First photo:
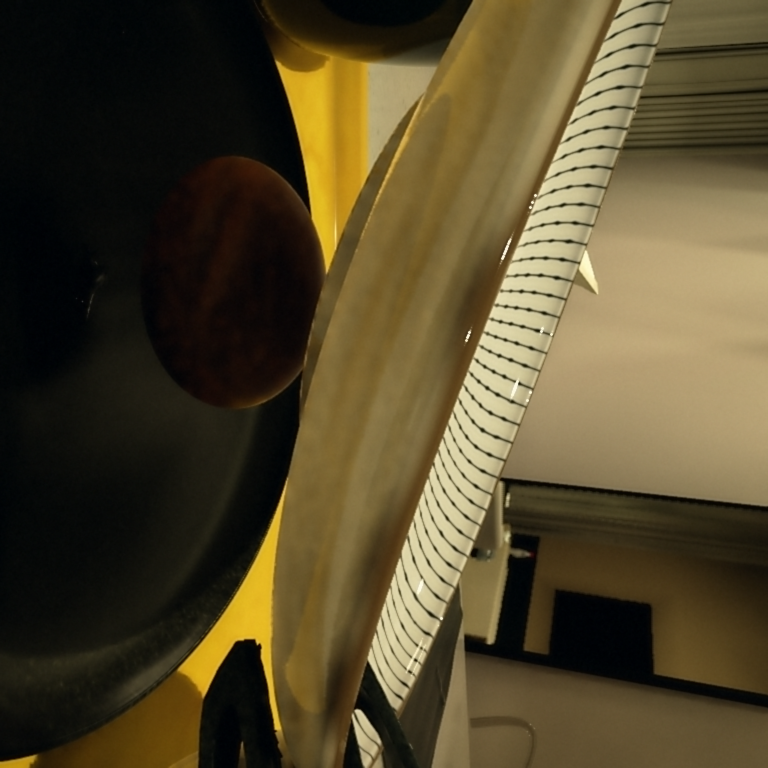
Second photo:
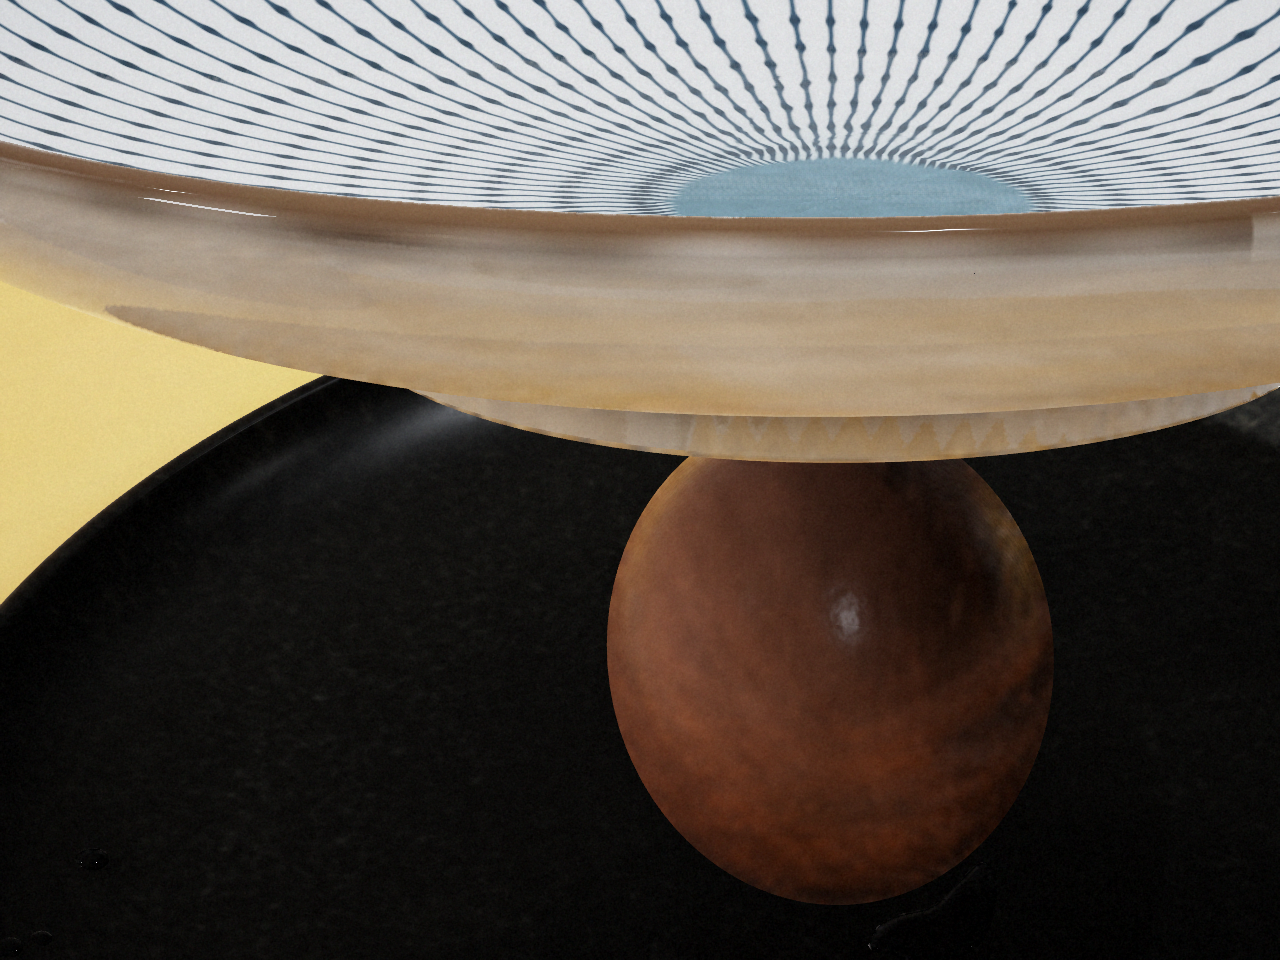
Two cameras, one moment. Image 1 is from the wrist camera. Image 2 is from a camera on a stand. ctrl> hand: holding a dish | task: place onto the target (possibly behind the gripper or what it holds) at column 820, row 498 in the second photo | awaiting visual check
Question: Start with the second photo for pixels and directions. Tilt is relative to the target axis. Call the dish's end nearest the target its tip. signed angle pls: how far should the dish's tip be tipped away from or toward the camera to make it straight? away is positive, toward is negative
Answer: +16°
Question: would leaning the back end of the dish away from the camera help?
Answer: no
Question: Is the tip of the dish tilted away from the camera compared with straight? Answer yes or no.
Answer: no
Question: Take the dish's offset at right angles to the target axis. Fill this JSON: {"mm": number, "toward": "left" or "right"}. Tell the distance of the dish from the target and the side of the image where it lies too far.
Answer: {"mm": 2.1, "toward": "right"}
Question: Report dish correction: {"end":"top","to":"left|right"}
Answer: {"end":"top","to":"left"}
